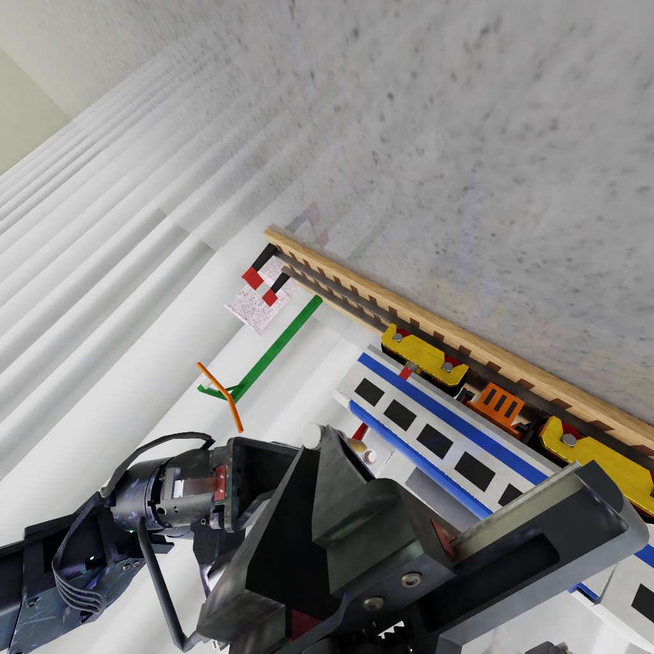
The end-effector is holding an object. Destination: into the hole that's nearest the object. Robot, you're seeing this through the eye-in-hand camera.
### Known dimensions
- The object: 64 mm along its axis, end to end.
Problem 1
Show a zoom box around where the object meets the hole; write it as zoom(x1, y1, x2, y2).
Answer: zoom(310, 400, 410, 500)
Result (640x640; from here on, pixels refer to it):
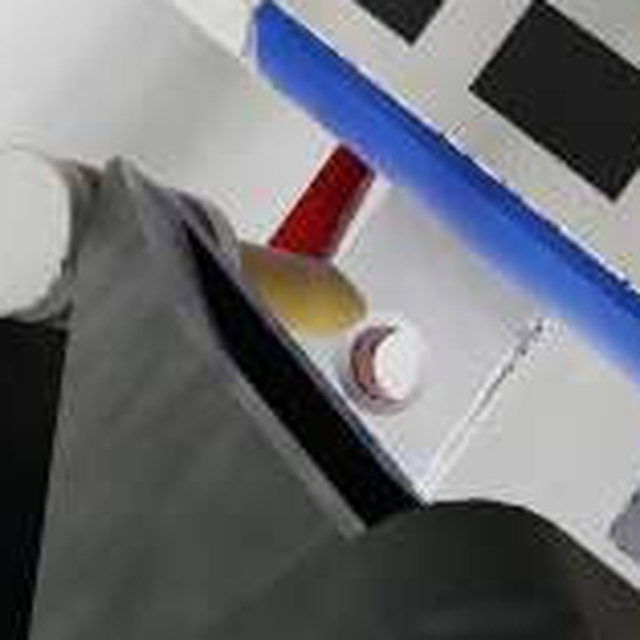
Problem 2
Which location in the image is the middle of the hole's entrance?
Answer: (381, 363)
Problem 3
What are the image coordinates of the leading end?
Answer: (354, 308)
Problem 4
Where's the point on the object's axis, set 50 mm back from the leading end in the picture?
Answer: (97, 249)
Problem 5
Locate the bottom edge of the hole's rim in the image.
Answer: (384, 410)
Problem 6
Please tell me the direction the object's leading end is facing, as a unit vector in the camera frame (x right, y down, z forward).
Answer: [0.58, 0.42, 0.70]
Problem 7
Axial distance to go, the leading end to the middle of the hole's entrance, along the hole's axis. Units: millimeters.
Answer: Can't tell exactly from nearly end-on: probably 1 to 25 mm. A side view would help.
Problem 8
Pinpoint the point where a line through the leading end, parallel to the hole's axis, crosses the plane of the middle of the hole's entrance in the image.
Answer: (374, 317)
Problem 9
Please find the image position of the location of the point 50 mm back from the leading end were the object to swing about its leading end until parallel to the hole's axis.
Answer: (279, 270)
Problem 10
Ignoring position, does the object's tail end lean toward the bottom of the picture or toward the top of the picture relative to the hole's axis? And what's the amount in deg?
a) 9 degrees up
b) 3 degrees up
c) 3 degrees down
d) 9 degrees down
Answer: b
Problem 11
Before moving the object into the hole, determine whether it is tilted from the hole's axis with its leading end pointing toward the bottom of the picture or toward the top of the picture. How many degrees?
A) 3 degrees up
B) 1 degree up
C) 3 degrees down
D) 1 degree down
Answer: C
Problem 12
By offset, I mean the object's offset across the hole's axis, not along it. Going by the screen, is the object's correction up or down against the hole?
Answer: The correction is down on the screen.
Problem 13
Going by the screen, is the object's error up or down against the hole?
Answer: The error is up on the screen.
